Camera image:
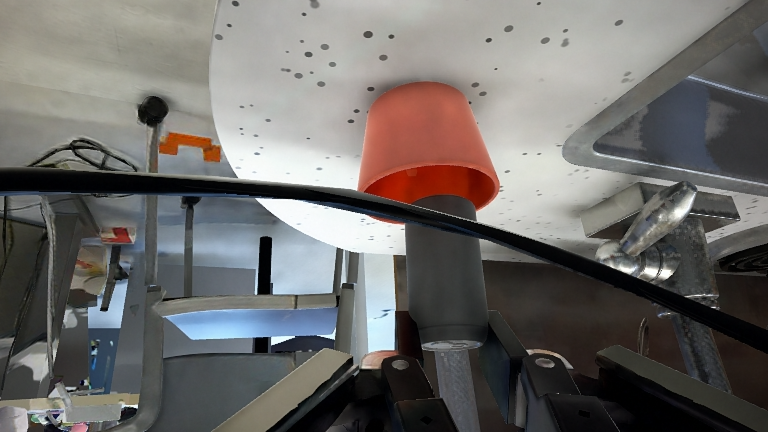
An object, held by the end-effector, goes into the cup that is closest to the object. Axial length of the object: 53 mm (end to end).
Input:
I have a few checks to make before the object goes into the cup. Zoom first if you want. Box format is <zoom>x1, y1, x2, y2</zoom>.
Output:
<zoom>290, 100, 580, 390</zoom>
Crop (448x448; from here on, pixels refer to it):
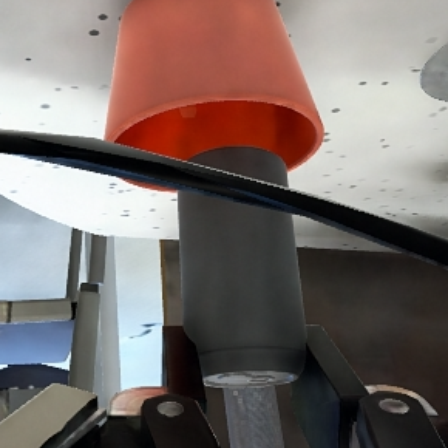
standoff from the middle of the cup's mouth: 4.9 mm
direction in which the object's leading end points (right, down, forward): [-0.02, -0.90, 0.43]
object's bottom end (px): (230, 166)
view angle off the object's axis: 64°
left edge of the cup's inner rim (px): (111, 164)
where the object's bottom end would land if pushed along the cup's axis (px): (228, 149)
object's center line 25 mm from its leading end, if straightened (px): (241, 260)
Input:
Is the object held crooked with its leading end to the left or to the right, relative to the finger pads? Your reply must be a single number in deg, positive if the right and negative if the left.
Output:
0
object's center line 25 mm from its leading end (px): (238, 259)
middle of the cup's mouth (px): (212, 152)
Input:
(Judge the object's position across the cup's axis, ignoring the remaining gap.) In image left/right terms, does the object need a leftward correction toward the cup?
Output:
Yes
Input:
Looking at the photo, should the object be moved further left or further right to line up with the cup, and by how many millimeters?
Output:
Further left, 4.1 mm
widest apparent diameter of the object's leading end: 107 px
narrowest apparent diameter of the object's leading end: 47 px
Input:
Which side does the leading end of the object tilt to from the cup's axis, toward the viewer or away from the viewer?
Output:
away
